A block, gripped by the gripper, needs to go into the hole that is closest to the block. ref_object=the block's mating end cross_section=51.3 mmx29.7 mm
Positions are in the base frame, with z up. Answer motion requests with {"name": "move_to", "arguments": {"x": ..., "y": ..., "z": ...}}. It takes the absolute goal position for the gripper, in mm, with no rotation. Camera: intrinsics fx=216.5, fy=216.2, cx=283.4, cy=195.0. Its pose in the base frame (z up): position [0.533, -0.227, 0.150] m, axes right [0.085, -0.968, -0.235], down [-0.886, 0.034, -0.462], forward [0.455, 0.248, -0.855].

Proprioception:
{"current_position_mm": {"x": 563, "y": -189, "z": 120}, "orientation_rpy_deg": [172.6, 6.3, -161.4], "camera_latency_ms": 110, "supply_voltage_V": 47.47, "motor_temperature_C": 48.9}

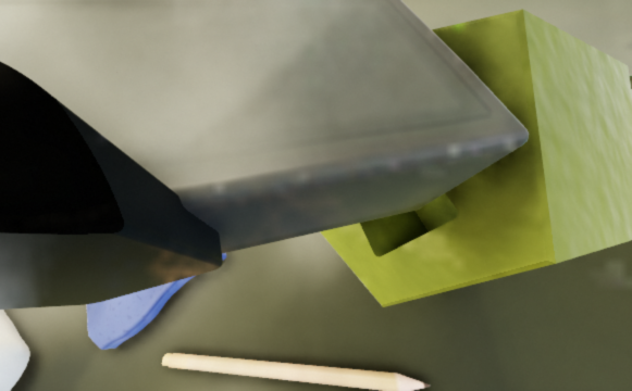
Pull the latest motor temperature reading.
48.9 C

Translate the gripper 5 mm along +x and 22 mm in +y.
{"name": "move_to", "arguments": {"x": 568, "y": -167, "z": 120}}

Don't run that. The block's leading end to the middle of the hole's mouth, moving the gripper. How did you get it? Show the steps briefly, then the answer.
Now at {"x": 563, "y": -189, "z": 120}
Move by {"x": -5, "y": 7, "z": -24}
x: 563 - 5 = 558
y: -189 + 7 = -182
z: 120 - 24 = 96
=> {"name": "move_to", "arguments": {"x": 558, "y": -182, "z": 96}}
